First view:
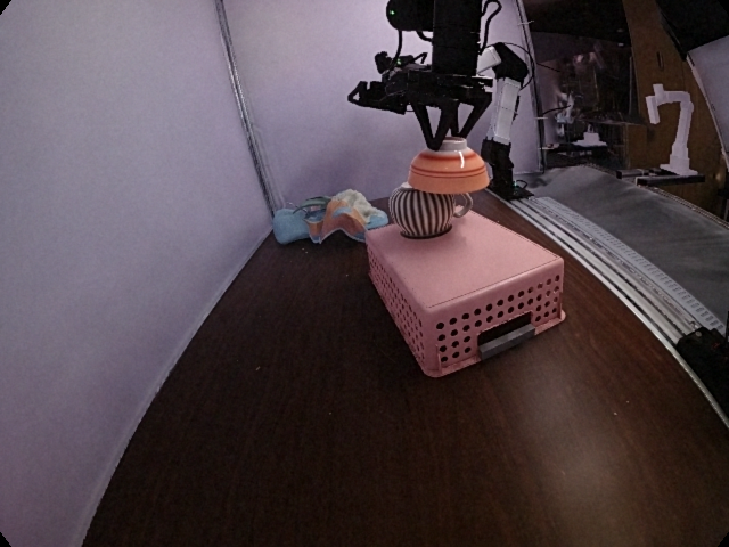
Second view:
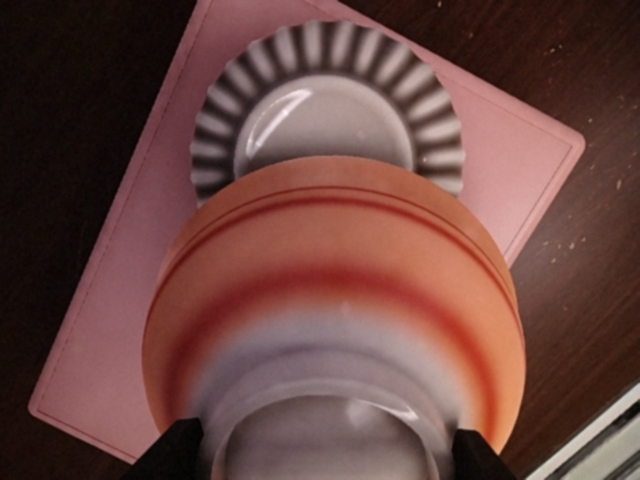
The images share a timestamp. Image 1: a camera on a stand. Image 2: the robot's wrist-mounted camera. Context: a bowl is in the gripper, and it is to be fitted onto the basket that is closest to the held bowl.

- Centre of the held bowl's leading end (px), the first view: (448, 180)
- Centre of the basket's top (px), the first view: (449, 241)
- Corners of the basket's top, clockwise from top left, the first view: (364, 231), (460, 205), (564, 258), (425, 311)
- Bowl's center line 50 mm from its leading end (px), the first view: (447, 145)
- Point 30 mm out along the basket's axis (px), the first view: (447, 221)
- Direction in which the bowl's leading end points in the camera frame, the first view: [0.12, 0.82, 0.56]
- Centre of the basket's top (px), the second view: (280, 290)
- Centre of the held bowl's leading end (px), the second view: (331, 335)
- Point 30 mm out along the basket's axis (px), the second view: (270, 310)
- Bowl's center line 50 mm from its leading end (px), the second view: (325, 455)
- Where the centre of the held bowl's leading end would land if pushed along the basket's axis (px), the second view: (336, 271)
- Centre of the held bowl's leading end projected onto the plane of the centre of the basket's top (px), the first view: (454, 232)

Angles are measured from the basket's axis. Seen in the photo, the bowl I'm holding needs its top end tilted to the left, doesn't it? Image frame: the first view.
Yes

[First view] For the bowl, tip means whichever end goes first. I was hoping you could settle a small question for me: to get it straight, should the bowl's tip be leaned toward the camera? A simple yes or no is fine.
Yes

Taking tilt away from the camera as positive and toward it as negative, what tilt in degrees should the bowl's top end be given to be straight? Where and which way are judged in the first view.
+5°

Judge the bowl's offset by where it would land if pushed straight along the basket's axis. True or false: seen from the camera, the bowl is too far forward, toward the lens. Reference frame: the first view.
False

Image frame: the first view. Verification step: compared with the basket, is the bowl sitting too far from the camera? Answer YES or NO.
YES

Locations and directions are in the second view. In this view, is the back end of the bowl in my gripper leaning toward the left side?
No

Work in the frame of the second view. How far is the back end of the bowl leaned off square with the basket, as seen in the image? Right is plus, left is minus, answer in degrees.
2°

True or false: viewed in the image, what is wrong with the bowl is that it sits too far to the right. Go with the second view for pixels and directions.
True
